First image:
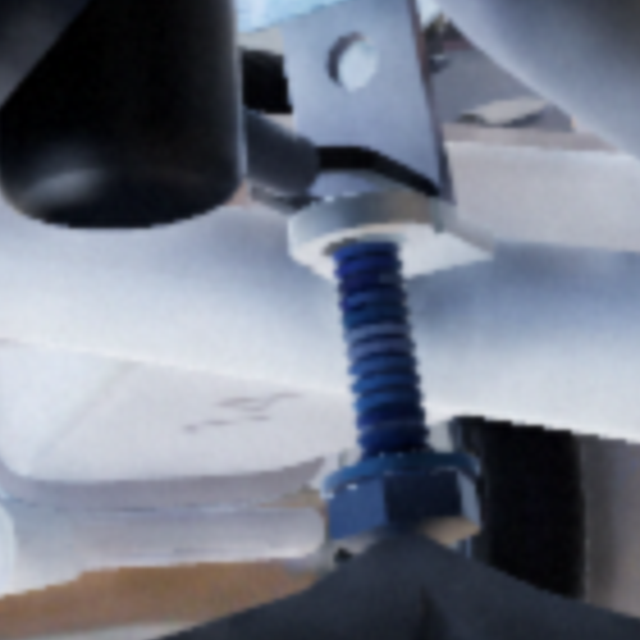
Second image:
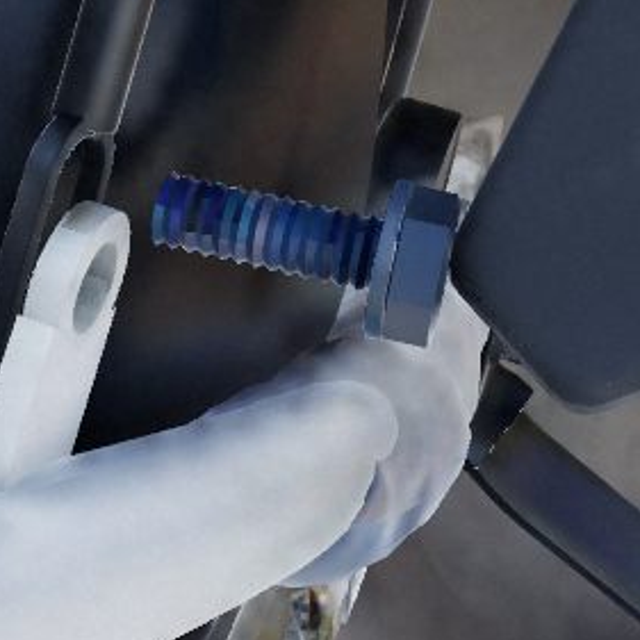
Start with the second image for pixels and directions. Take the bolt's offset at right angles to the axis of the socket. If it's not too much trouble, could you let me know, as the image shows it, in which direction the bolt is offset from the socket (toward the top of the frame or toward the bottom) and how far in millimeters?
Toward the top of the frame, 7.3 mm
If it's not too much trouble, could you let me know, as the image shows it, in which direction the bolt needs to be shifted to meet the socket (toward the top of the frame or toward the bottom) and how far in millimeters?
Toward the bottom of the frame, 7.3 mm
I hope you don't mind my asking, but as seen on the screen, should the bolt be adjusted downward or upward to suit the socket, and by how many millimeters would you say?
Downward, 7.3 mm
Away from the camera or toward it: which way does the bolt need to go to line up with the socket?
toward
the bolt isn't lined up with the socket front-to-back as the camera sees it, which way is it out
back, away from the camera
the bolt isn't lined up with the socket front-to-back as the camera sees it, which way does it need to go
forward, toward the camera
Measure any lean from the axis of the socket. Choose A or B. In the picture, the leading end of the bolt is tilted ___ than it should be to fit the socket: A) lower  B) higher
A
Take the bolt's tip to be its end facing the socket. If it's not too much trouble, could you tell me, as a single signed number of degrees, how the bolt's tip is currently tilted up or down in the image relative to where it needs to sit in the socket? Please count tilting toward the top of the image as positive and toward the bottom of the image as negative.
-4°
